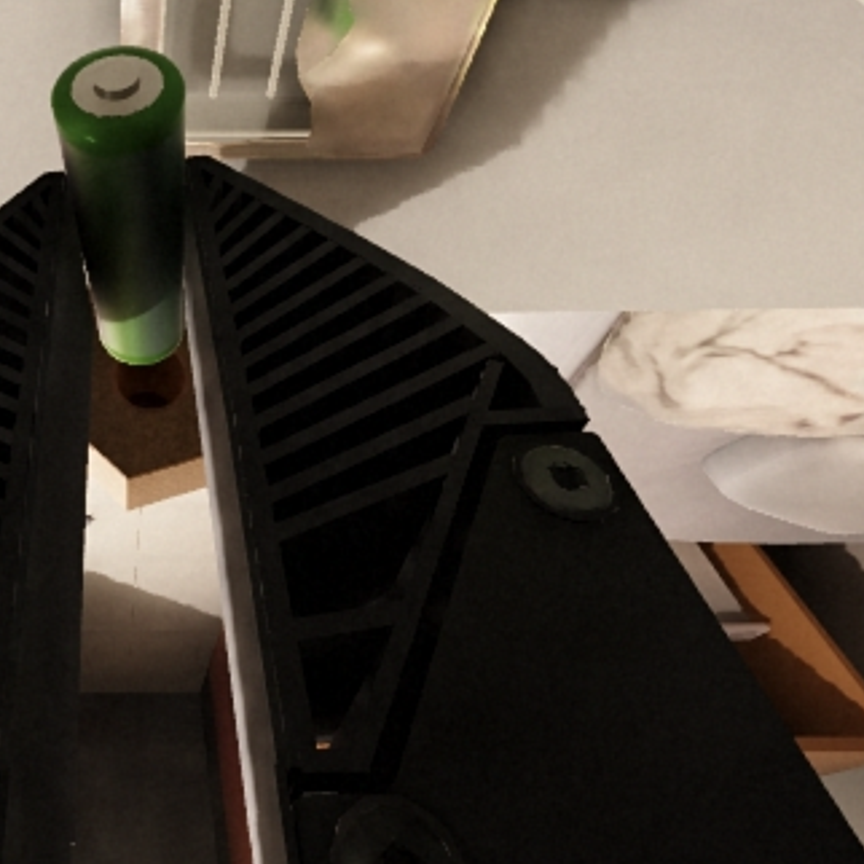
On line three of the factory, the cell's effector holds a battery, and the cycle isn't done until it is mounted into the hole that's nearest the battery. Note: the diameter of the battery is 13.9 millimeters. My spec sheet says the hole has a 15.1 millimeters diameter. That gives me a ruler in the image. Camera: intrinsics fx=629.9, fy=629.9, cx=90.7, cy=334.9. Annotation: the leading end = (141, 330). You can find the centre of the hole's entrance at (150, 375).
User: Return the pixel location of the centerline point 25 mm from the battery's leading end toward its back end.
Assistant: (132, 235)

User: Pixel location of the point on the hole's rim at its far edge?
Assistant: (151, 344)

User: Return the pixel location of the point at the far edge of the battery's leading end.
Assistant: (144, 296)

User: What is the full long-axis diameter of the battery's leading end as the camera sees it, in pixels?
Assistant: 83

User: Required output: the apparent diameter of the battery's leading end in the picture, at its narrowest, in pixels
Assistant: 71

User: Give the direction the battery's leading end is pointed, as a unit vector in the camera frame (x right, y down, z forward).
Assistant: [0.12, 0.51, 0.85]

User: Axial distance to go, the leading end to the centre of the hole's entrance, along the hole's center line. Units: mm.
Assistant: 34 mm

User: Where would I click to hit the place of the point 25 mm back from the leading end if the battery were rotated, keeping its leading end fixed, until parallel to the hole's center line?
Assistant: (144, 248)

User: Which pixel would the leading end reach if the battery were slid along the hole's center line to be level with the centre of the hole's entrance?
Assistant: (138, 398)

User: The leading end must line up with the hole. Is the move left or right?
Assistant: Right

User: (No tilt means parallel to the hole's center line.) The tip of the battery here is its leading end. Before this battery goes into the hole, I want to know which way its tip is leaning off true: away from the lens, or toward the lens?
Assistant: Toward the lens

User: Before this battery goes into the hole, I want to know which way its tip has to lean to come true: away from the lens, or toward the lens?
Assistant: Away from the lens

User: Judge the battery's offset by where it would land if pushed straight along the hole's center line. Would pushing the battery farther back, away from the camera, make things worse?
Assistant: No

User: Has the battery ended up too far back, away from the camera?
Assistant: No

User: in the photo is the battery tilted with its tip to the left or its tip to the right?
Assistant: right

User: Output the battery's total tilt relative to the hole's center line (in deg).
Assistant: 6
